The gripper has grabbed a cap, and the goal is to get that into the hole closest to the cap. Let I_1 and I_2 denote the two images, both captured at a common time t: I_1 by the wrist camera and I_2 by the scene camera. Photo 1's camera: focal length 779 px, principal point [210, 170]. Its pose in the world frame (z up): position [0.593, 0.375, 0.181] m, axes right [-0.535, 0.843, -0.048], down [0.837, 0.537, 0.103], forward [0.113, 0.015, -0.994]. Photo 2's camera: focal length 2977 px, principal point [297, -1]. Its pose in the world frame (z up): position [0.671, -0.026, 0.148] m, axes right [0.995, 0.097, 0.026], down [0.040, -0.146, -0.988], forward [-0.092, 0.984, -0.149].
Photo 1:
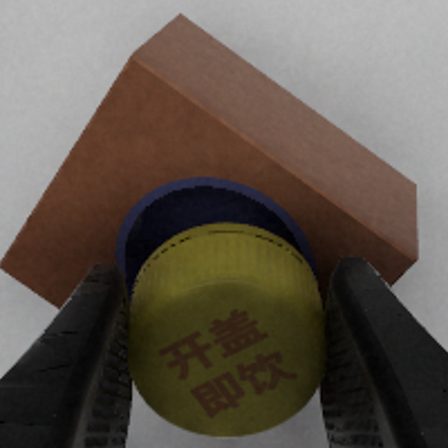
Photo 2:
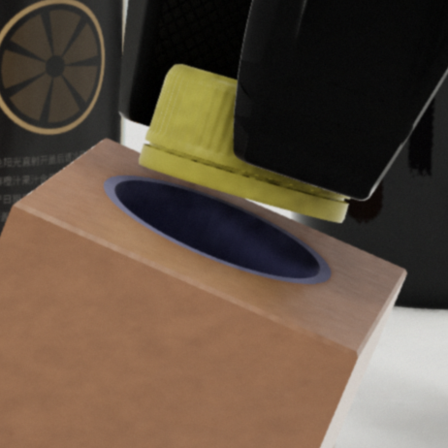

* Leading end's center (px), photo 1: [225, 304]
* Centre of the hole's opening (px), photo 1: [213, 271]
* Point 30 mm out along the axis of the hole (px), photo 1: [164, 385]
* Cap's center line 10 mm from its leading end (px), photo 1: [226, 341]
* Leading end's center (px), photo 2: [240, 193]
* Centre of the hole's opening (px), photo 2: [217, 228]
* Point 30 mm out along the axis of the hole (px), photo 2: [296, 37]
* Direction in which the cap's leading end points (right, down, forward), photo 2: [-0.28, 0.96, -0.03]
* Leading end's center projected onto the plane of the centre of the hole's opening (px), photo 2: [227, 224]
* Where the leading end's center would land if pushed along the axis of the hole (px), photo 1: [231, 288]
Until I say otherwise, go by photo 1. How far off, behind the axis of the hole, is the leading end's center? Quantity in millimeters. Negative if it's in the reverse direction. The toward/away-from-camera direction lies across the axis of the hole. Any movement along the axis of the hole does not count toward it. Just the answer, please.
+2
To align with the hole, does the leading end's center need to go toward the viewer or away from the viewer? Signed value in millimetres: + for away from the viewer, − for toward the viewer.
-2
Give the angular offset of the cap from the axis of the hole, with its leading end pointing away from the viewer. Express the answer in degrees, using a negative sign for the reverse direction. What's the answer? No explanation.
+4
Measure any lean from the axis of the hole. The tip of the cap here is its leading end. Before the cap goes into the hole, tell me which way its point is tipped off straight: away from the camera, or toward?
Away
